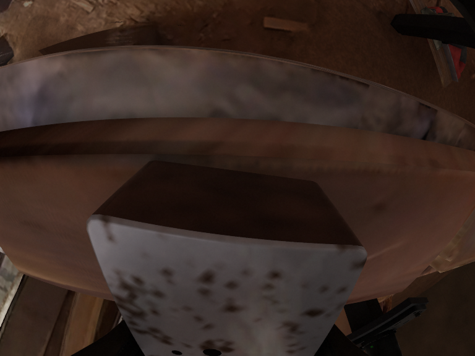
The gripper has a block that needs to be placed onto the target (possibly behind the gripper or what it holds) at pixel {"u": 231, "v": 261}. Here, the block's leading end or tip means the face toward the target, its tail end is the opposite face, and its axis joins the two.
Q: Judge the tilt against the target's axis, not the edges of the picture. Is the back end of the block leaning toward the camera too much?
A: Yes
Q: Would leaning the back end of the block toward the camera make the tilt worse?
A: Yes
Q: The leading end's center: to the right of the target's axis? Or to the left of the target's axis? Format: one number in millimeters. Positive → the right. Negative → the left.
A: -1
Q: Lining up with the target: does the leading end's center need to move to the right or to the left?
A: right
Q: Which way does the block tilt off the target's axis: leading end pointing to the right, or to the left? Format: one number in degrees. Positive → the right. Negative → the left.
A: +3
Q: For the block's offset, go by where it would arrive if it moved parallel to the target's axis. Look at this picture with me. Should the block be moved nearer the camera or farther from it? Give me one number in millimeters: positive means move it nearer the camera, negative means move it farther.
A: +6 mm
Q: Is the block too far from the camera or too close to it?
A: Too far from the camera, by 6 mm.
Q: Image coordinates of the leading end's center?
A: (230, 297)
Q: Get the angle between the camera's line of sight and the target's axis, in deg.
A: 55°
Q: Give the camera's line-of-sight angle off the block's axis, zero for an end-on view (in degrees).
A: 52°
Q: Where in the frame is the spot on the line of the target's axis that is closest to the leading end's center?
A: (233, 291)
